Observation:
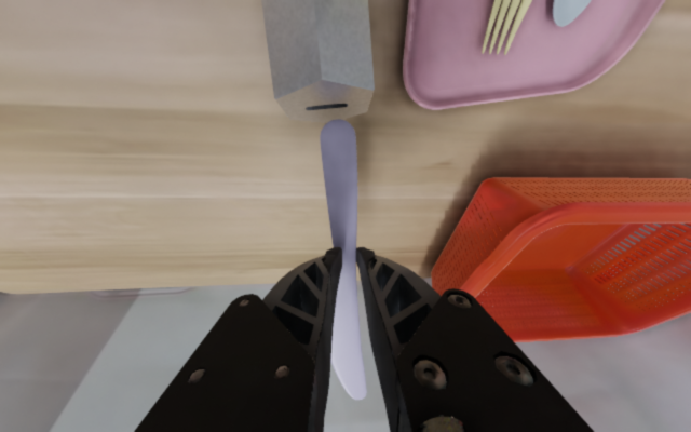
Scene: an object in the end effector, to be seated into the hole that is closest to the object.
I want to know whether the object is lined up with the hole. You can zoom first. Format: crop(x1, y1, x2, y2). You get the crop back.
crop(240, 80, 460, 300)
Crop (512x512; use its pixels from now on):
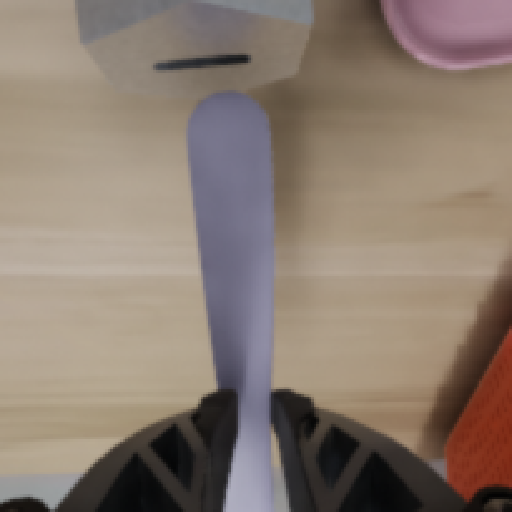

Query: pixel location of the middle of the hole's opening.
(202, 62)

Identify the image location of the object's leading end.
(227, 92)

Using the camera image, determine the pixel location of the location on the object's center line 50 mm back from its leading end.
(236, 307)

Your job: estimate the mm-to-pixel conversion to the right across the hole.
4.4

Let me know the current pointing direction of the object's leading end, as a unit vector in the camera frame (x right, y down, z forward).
[-0.03, -0.99, -0.14]

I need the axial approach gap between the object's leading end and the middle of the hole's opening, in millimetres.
6.2 mm

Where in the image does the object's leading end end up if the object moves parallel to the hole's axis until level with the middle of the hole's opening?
(225, 63)

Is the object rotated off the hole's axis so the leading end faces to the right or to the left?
Right
